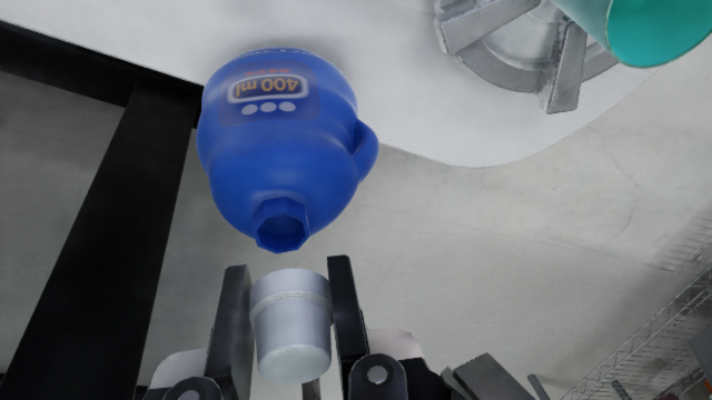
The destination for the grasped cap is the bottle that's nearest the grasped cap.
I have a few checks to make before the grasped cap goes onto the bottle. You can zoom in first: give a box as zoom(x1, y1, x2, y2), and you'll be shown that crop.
zoom(170, 180, 390, 400)
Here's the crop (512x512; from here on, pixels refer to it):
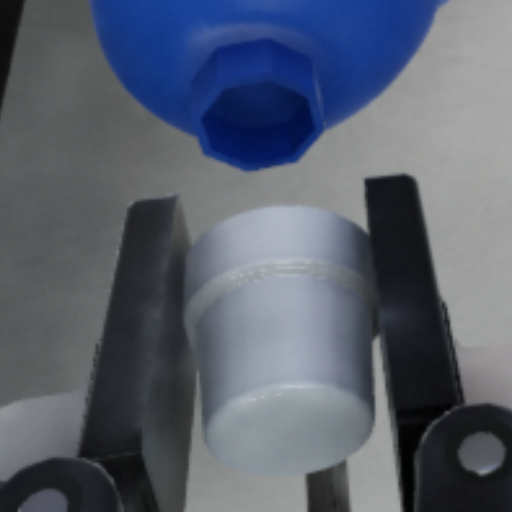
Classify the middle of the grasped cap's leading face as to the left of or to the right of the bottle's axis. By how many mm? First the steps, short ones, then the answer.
Leading end at (281, 267), bottle at (258, 124)
Gap along the axis ≈ 27.1 mm
Pushed straight on, it lands at (273, 124)
Its miss has a component of 15.0 px to the right
Scale that way ≈ 6.87 px/mm
Offset = 15.0 / 6.87 = 2.2 mm
Final answer: right, 2.2 mm
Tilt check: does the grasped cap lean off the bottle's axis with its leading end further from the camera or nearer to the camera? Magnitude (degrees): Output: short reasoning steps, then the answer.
Leading end at (281, 267)
20 mm back along its center line: (290, 407)
If it were straight, that would be at (289, 404)
The difference has a component of 3.2 px further from the camera
At about 5.01 px/mm, that's 3.2 / 5.01 = 0.6 mm
Its tail end leans asin(0.6 / 20) = 2° that way, so its leading end points nearer to the camera
Final answer: nearer, 2°
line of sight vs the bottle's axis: 43°
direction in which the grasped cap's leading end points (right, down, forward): [-0.15, -0.65, 0.75]
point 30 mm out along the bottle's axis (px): (265, 286)
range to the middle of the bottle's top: 16.2 cm
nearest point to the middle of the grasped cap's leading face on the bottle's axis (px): (264, 268)
